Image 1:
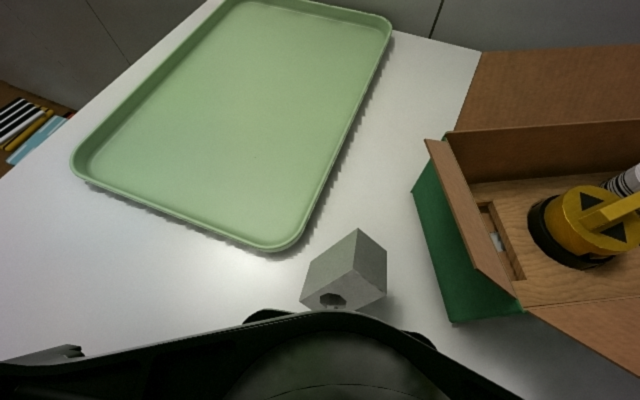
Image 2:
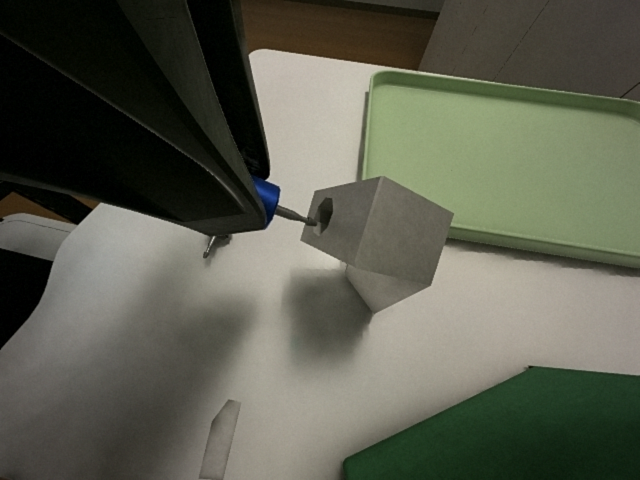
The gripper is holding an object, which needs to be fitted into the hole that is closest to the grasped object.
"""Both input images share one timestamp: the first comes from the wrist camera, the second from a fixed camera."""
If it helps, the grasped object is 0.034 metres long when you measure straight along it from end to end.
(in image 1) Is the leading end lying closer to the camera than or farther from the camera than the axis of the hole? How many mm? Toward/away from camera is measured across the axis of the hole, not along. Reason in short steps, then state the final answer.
Image 1: leading end at [336, 307], hole at [332, 301]
Image 2: leading end at [316, 224], hole at [322, 216]
Let g be the gap along the axis, d the offset away from image 1's camera, and s the offset to the right in image 1
s ≈ 2.5 mm
In image 1 it looks 2.6 mm out along the axis: 0.83 g + 0.56 d = 2.6
In image 2 it looks 4.0 mm across the axis (down is positive): 0.66 d + 0.75 s = 4.0
Solving: g = 1.0 mm, d = 3.2 mm
Answer: Farther, 3.2 mm
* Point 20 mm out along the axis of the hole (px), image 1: [327, 333]
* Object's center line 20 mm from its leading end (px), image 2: [271, 208]
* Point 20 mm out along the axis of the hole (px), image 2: [276, 200]
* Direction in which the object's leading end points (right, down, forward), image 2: [0.86, 0.28, 0.43]
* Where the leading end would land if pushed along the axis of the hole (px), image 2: [318, 225]
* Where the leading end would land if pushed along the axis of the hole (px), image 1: [336, 306]
